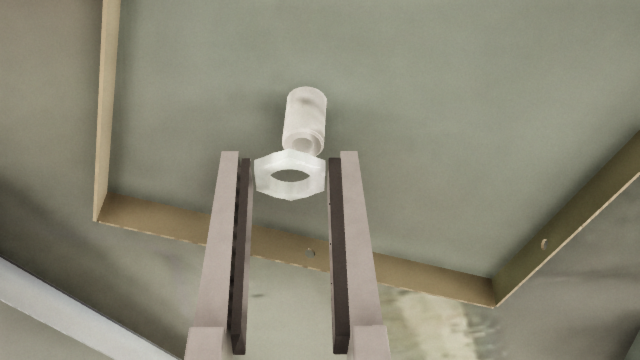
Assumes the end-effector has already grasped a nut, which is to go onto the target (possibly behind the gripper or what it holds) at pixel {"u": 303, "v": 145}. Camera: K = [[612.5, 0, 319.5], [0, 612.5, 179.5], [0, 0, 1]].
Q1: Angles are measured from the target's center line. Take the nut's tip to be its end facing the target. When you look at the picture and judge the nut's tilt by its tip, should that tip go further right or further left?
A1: The tip should go further right.

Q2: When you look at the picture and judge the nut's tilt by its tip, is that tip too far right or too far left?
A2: The tip is too far left.

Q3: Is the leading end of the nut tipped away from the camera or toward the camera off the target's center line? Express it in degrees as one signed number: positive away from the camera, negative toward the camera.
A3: -9.2

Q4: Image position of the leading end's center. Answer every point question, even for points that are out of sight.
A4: (290, 169)

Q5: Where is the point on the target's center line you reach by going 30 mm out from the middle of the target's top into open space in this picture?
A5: (294, 238)

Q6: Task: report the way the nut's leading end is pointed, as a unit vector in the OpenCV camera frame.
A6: [-0.01, -0.84, 0.54]

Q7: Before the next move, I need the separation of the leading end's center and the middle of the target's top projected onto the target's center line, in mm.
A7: 9 mm

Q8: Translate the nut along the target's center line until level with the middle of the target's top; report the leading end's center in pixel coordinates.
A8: (292, 144)
